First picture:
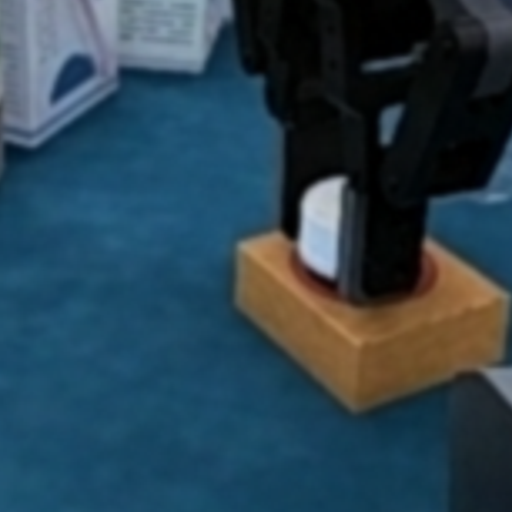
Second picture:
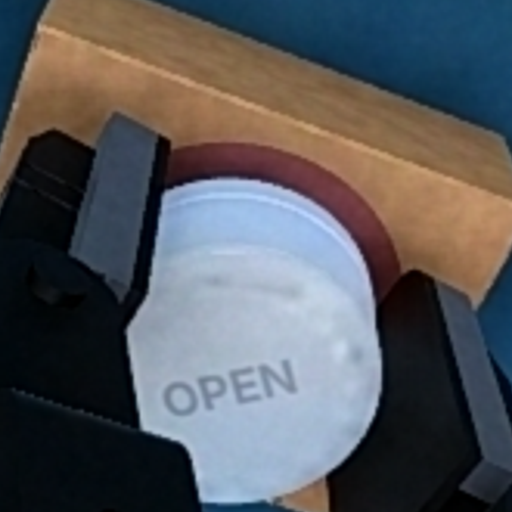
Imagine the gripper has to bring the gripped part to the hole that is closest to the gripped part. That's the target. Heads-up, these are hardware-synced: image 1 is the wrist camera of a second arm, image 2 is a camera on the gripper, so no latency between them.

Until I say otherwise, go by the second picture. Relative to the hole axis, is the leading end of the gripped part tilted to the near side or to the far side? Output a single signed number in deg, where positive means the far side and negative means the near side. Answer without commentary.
0.5
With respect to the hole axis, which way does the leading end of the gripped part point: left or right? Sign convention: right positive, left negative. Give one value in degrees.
-0.8
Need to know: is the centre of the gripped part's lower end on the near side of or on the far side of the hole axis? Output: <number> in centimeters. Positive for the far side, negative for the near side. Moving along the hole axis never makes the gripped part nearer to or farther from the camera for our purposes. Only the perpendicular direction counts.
-0.31
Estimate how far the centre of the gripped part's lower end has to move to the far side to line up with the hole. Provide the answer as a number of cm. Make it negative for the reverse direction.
0.31
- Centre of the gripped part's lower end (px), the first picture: (357, 252)
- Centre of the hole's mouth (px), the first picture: (362, 265)
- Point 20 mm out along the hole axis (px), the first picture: (367, 207)
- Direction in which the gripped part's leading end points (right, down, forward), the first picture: [0.07, 0.90, 0.43]
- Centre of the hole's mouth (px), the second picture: (227, 305)
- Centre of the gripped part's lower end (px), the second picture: (229, 308)
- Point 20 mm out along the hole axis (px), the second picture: (223, 397)
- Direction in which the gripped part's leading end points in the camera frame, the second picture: [0.02, -0.52, 0.86]
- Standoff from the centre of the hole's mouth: 0.60 cm
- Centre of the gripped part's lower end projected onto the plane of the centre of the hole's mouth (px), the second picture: (230, 283)
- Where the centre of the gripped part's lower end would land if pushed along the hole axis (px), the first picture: (356, 269)
